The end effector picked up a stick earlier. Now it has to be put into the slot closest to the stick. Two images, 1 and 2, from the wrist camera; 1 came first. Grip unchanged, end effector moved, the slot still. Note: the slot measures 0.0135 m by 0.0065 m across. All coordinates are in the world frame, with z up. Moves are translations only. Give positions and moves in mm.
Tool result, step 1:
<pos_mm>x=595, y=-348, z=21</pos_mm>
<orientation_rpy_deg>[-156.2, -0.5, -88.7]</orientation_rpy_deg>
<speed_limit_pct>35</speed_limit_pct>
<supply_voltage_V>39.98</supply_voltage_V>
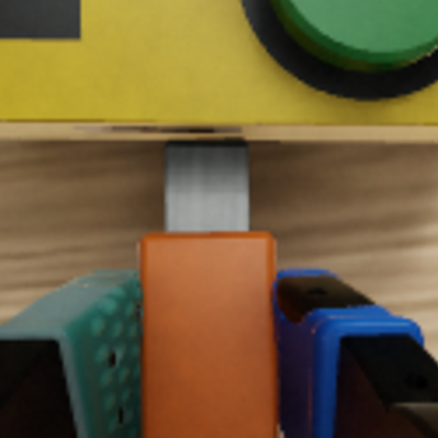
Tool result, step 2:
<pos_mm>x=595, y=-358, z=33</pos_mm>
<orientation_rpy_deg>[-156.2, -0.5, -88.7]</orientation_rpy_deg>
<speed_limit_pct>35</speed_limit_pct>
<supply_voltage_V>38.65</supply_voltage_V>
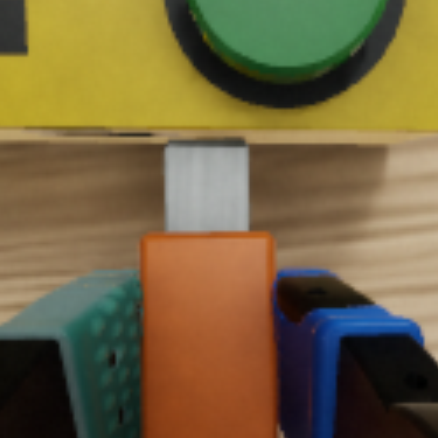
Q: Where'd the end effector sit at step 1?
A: x=595, y=-348, z=21
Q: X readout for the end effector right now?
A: 595 mm
